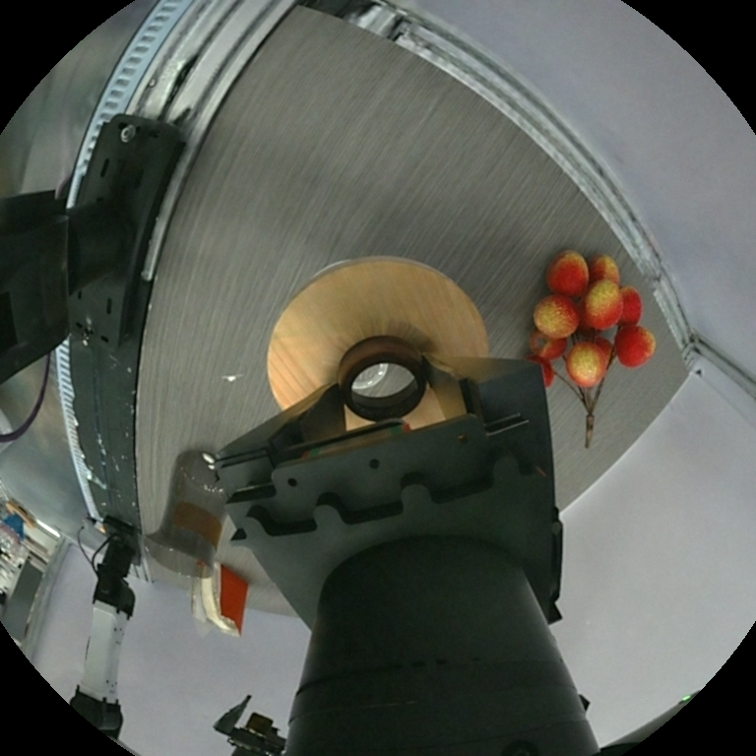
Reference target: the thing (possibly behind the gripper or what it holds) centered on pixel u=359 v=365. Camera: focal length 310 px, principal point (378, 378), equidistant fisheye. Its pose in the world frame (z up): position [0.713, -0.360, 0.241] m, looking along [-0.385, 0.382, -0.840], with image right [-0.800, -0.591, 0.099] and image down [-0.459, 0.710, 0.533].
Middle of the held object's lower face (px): (379, 363)
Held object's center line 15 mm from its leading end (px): (382, 378)
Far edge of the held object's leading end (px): (388, 438)
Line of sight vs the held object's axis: 32°
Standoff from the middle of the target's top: 9 mm
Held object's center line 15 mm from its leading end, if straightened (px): (381, 377)
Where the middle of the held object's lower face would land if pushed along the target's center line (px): (377, 355)
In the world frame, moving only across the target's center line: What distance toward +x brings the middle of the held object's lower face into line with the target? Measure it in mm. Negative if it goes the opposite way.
5
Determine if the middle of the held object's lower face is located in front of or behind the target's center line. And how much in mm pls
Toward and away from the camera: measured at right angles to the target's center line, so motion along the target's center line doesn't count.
5 mm in front
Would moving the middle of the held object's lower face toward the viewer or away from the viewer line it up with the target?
Away
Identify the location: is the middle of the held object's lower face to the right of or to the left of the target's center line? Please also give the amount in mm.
11 mm right
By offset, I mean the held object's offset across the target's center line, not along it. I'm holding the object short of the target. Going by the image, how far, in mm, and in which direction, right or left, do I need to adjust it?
11 mm, left
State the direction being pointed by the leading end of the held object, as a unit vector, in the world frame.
[0.02, -0.02, -1.00]
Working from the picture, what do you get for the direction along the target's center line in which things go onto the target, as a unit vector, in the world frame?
[0.00, 0.00, -1.00]
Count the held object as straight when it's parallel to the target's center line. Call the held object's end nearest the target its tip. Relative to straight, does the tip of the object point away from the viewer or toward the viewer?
toward
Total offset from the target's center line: 12 mm
